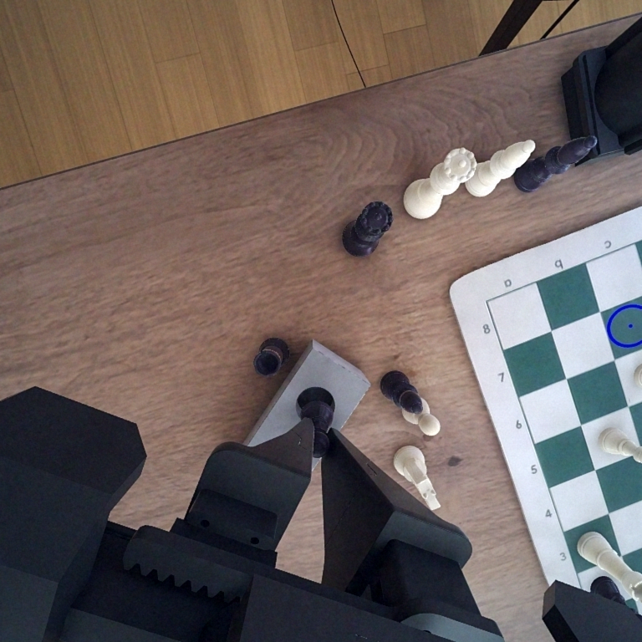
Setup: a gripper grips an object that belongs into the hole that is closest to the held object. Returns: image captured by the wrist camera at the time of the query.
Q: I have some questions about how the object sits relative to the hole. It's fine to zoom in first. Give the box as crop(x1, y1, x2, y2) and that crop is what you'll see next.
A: crop(270, 370, 370, 470)
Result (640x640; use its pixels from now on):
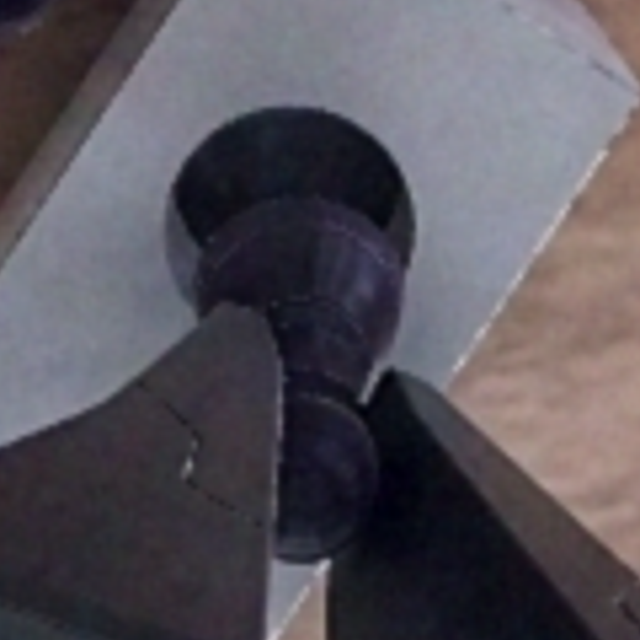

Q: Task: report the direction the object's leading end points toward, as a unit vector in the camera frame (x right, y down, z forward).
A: [-0.02, -0.24, 0.97]

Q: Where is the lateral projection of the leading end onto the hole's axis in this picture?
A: [290, 245]

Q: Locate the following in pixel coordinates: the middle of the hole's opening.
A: [289, 229]

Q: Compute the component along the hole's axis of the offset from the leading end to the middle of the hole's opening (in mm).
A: 3.6 mm

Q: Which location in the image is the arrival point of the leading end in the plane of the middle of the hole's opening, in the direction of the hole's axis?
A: [297, 276]

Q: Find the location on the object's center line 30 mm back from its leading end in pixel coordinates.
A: [301, 517]

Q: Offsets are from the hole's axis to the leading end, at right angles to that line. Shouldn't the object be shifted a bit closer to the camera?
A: Yes

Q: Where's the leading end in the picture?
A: [298, 292]

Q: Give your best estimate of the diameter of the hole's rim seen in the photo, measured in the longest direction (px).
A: 253 px

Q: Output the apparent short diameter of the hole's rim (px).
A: 245 px

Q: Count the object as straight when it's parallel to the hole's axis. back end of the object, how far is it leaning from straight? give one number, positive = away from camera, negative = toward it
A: +9°
